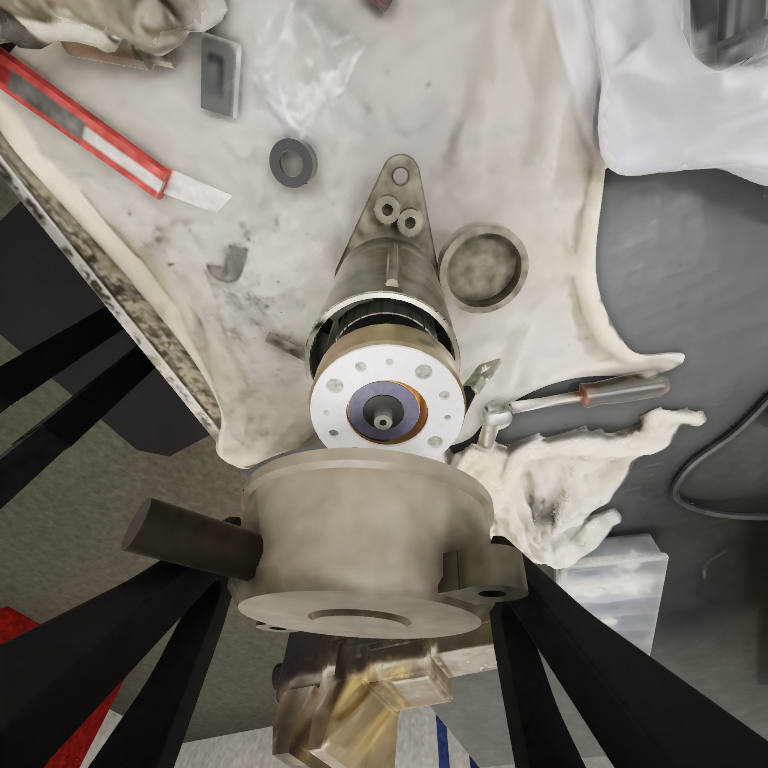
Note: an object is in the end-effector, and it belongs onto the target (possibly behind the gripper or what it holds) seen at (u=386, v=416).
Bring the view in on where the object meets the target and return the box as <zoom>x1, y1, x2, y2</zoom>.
<zoom>30, 210, 490, 670</zoom>
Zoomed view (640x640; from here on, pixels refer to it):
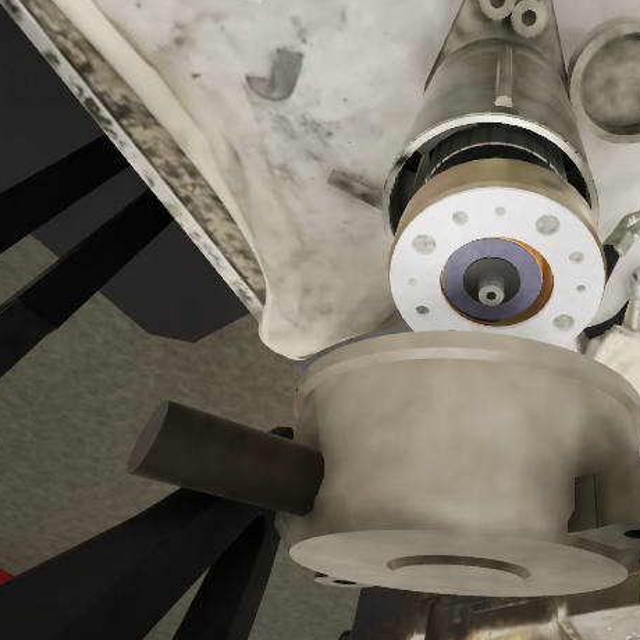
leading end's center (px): (470, 418)
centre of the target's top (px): (496, 286)
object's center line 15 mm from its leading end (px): (464, 496)
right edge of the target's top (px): (604, 294)
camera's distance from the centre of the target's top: 13.4 cm
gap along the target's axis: 31.3 mm
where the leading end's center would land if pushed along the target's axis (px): (478, 319)

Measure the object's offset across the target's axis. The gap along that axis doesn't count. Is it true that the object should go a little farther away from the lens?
No

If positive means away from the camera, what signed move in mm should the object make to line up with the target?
-10.4 mm

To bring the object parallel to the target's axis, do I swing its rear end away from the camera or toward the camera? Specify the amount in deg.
18° toward

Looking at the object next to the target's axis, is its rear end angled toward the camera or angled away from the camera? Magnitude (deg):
18° away
